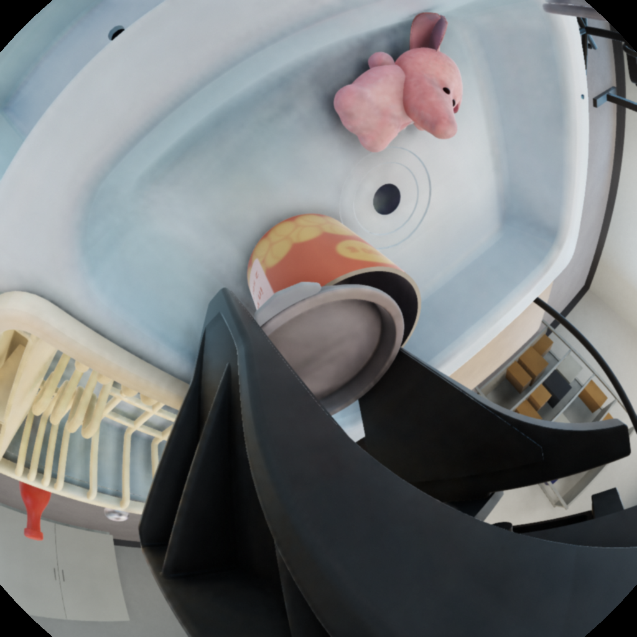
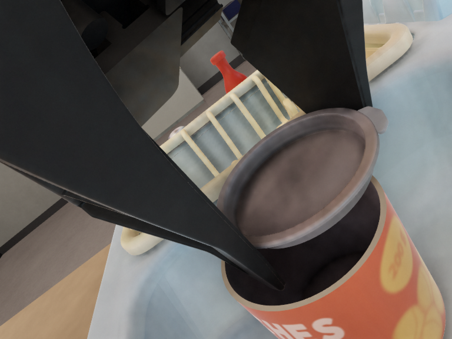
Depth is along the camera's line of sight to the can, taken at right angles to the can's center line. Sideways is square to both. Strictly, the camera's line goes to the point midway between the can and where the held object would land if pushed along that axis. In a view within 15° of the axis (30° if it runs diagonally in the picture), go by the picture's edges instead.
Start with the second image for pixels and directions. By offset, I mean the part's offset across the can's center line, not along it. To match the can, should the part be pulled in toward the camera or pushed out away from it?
Pulled in

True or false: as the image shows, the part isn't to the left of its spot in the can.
True

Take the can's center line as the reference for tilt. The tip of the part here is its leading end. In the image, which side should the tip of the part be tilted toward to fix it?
Left

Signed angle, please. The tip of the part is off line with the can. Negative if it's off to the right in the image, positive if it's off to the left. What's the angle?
-2°

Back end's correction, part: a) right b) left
a

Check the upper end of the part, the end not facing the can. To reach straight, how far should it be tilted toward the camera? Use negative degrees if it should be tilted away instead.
-3°

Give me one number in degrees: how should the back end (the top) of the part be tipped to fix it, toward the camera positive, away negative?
-3°

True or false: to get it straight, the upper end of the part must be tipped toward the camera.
False
